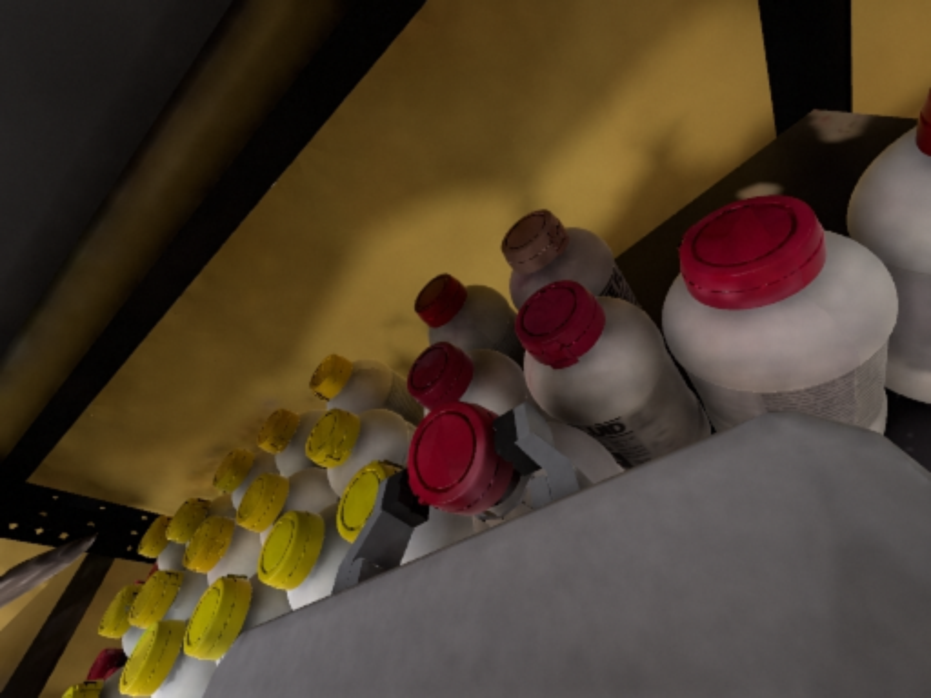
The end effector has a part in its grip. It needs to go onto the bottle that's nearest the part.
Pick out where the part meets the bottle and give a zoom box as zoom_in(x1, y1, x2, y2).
zoom_in(390, 370, 580, 560)
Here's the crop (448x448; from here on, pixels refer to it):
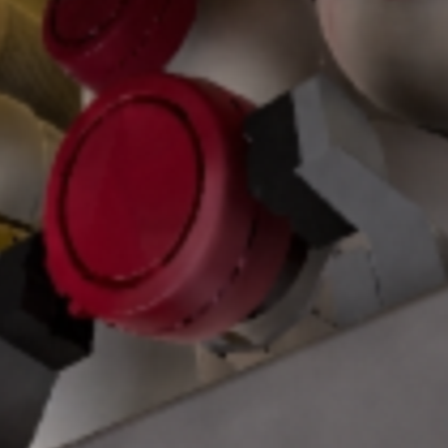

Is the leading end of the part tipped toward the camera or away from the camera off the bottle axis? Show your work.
Leading end at (187, 212)
10 mm back along its center line: (153, 201)
If it were straight, that would be at (152, 191)
The difference has a component of 4.9 px toward the camera
At about 3.91 px/mm, that's 4.9 / 3.91 = 1.3 mm
Its tail end leans asin(1.3 / 10) = 7° that way, so its leading end points away from the camera
Answer: Away

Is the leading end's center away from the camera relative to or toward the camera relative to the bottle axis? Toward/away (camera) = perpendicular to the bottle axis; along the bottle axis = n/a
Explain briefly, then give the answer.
Leading end at (187, 212), bottle at (240, 232)
Gap along the axis ≈ 7.2 mm
Pushed straight on, it lands at (211, 226)
Its miss has a component of 28.0 px away from the camera
Scale that way ≈ 4.12 px/mm
Offset = 28.0 / 4.12 = 6.8 mm
Answer: Away

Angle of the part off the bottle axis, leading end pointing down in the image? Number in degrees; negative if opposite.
-7

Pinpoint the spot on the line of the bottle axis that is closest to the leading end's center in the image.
(216, 217)
